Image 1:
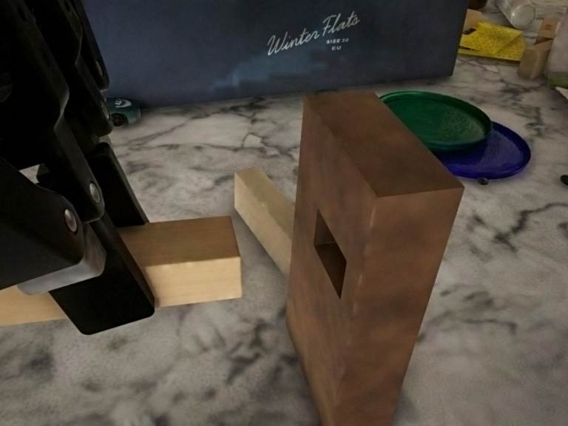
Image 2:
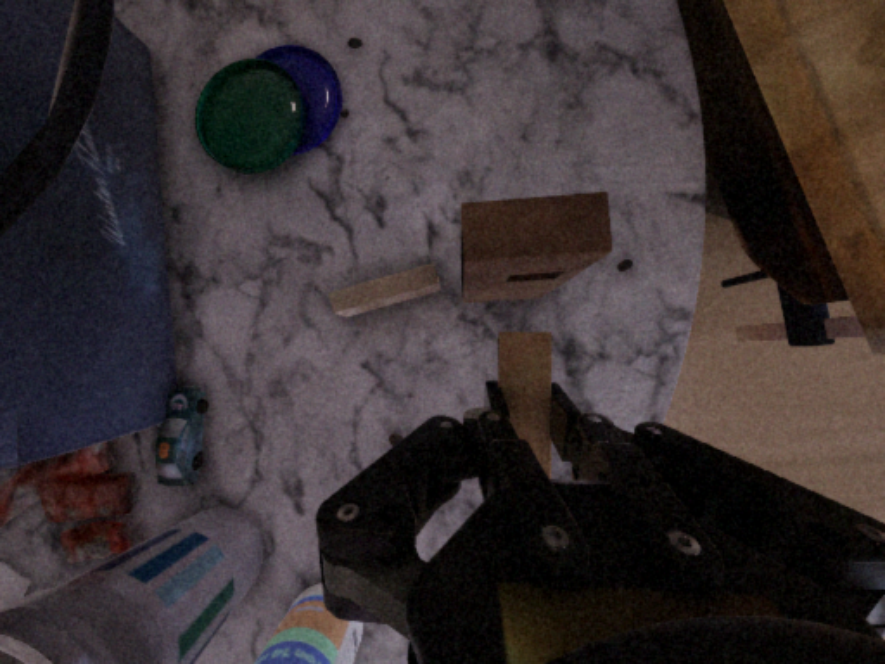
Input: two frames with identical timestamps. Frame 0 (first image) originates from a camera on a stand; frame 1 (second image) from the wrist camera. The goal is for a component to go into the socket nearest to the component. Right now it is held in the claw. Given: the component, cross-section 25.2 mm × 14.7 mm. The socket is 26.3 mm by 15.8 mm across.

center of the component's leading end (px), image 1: x=236, y=254
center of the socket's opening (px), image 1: x=328, y=252
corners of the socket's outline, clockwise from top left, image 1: x=317, y=207, x=346, y=261, x=340, y=300, x=313, y=244
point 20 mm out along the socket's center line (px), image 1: x=266, y=261
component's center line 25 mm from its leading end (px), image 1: x=154, y=263
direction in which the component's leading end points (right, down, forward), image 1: [0.98, -0.09, 0.18]
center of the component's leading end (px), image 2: x=524, y=332
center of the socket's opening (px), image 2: x=533, y=277
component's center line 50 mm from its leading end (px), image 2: x=523, y=431
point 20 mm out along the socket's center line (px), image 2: x=536, y=316
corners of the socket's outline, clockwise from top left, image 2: x=510, y=275, x=565, y=271, x=555, y=279, x=505, y=282
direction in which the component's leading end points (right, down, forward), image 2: [0.02, -1.00, 0.04]
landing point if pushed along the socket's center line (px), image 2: x=520, y=278
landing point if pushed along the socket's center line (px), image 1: x=321, y=242
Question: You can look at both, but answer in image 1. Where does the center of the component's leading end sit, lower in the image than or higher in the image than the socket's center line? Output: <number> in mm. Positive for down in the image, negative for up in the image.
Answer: -3.5
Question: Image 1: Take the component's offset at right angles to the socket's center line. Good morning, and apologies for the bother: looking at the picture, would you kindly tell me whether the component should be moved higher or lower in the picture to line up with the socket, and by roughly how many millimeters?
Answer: Lower, by 3.5 mm
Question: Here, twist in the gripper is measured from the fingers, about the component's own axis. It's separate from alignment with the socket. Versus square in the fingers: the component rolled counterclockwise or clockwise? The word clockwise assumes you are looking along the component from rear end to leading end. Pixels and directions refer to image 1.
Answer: counterclockwise
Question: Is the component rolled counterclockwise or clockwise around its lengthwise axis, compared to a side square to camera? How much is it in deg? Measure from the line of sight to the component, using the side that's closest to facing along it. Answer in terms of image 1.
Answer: clockwise, 33 degrees
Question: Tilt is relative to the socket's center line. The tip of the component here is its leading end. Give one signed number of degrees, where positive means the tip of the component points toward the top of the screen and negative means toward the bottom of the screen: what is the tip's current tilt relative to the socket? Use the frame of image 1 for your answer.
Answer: -2
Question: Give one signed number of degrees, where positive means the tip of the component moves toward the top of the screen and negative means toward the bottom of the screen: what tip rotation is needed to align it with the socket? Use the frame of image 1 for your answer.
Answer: 2
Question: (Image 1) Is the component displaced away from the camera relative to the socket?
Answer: Yes
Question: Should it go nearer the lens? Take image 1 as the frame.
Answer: Yes
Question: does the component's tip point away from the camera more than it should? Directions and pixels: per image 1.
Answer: no
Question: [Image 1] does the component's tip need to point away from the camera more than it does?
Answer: yes
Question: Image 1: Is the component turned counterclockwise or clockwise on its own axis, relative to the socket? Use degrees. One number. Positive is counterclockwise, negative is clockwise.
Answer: 9
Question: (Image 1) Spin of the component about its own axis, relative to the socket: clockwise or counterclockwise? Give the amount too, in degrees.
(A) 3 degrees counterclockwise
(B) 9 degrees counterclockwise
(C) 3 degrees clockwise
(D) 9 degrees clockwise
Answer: B
